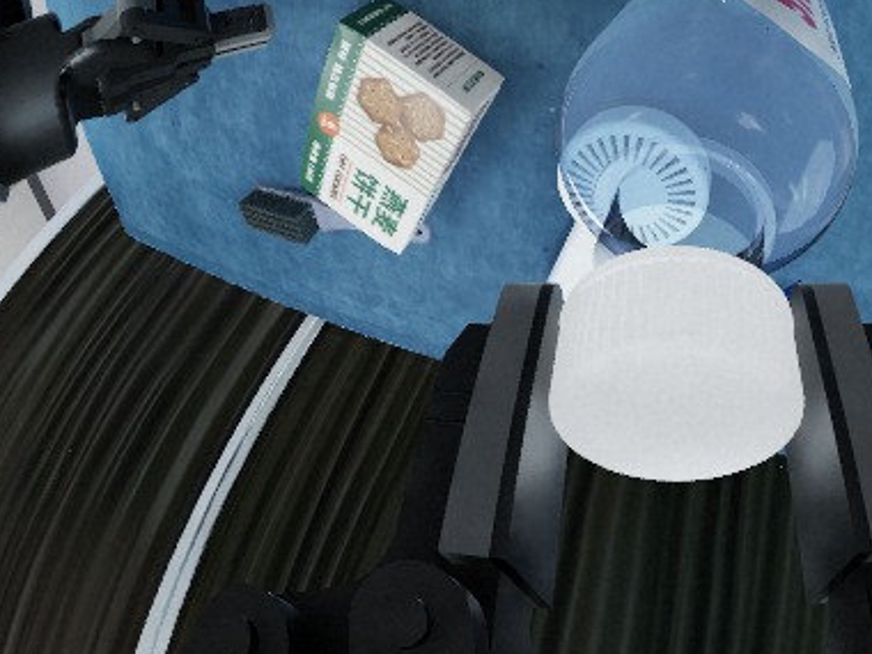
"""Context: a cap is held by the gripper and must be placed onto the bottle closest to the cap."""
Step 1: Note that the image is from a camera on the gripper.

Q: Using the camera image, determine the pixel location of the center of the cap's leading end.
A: (676, 335)

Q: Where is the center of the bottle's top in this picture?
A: (681, 227)

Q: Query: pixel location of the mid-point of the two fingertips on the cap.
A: (676, 363)

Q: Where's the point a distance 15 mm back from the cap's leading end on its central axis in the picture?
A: (676, 428)

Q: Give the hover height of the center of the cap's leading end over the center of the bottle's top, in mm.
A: 22.7 mm

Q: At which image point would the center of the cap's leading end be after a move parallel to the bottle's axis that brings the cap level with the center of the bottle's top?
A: (697, 231)

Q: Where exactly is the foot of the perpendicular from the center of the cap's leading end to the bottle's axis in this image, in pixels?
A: (656, 330)

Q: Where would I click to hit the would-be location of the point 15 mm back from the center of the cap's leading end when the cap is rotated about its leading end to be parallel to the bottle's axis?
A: (657, 428)

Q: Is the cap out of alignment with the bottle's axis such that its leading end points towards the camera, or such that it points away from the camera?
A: away

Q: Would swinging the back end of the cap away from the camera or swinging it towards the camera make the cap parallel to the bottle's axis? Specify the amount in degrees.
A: away, 3°

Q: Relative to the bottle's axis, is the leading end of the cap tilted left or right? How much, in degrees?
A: left, 8°

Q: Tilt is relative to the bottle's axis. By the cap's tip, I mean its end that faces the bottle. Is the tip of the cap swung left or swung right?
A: It's swung left.

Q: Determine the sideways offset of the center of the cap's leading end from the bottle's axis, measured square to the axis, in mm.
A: 2.8 mm
